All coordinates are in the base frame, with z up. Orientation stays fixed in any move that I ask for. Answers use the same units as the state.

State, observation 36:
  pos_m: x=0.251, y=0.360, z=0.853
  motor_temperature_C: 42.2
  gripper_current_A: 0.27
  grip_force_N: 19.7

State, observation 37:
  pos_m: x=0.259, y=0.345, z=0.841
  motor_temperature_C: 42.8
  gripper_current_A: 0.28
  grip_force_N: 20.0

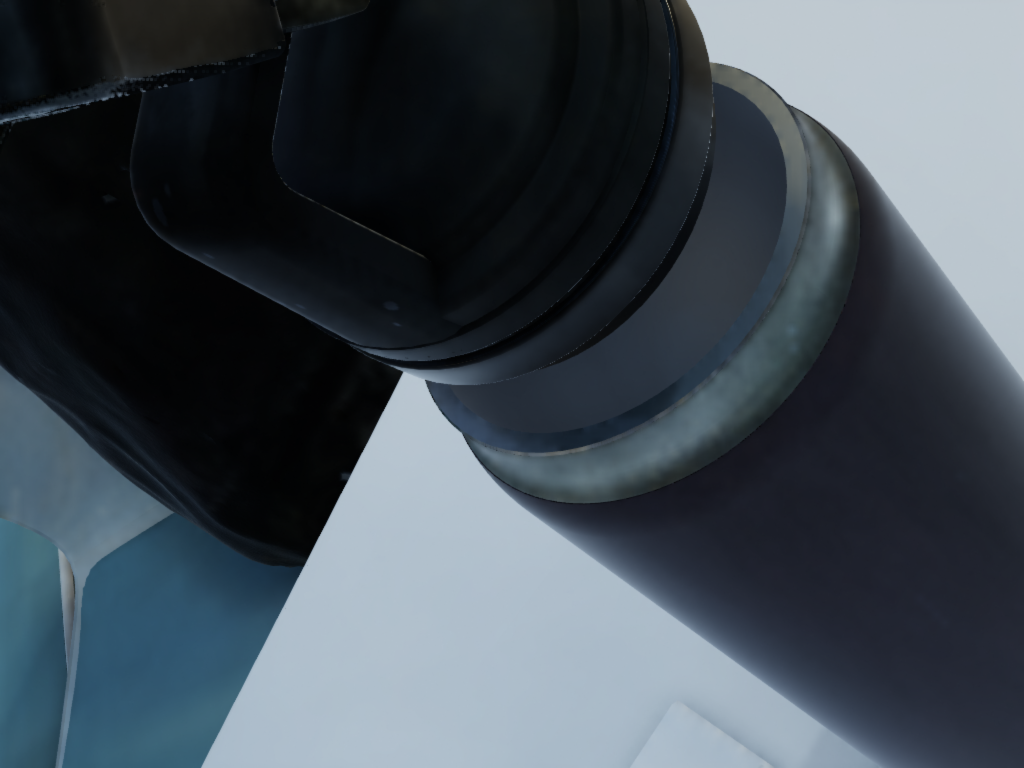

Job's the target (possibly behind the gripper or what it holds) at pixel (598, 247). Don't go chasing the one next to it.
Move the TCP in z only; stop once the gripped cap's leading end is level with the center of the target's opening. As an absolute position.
x=0.259, y=0.345, z=0.828
